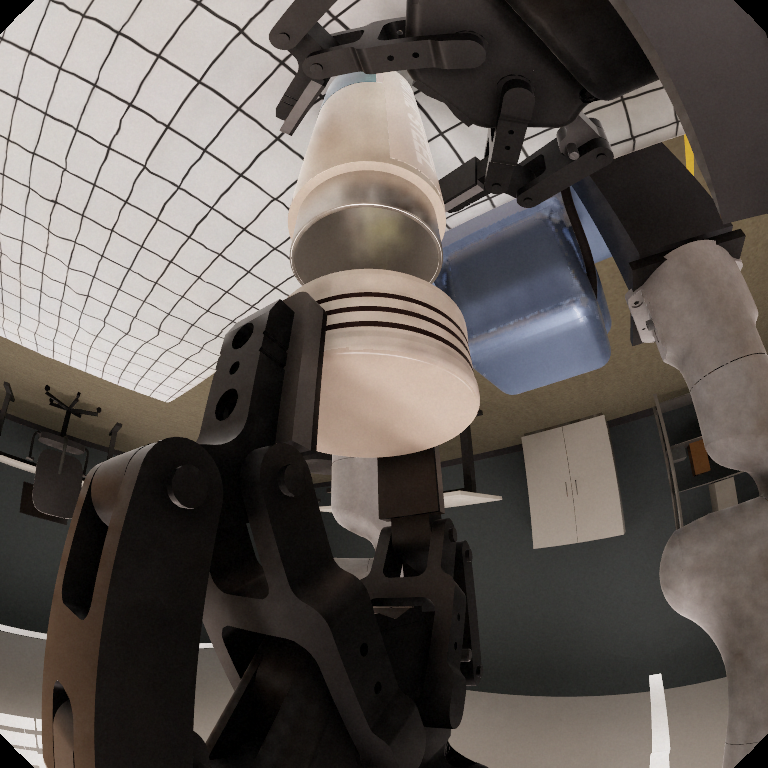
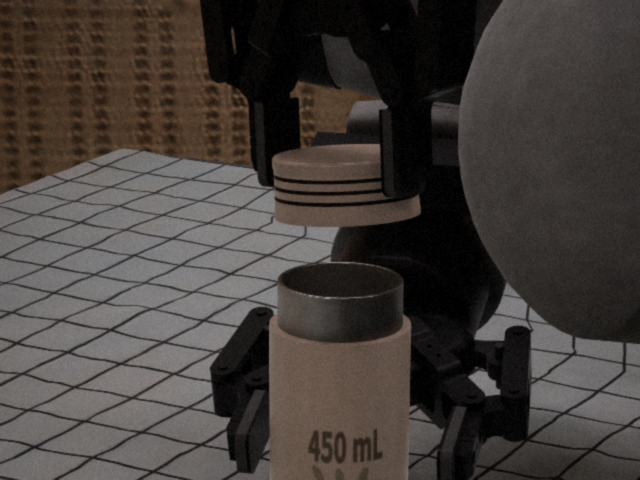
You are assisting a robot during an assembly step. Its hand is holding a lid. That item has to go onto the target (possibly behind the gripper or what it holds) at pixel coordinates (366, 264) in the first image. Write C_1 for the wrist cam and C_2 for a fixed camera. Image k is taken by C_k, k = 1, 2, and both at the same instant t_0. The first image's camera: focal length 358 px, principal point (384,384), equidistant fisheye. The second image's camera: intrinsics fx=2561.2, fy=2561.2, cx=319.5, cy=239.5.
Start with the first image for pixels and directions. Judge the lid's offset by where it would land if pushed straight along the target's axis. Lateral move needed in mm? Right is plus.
-1.0 mm
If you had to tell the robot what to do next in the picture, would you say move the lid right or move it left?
I'd say move it left.
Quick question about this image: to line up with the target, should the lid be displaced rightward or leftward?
It should be displaced leftward.
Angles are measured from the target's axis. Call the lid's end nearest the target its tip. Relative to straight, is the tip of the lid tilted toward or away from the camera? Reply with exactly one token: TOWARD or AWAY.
AWAY
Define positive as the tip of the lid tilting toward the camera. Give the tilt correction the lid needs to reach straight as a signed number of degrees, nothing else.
7
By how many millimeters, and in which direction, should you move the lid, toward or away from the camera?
5.6 mm toward the camera
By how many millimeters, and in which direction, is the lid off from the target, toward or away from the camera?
5.6 mm away from the camera
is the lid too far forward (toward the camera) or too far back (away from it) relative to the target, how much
too far back, 5.6 mm
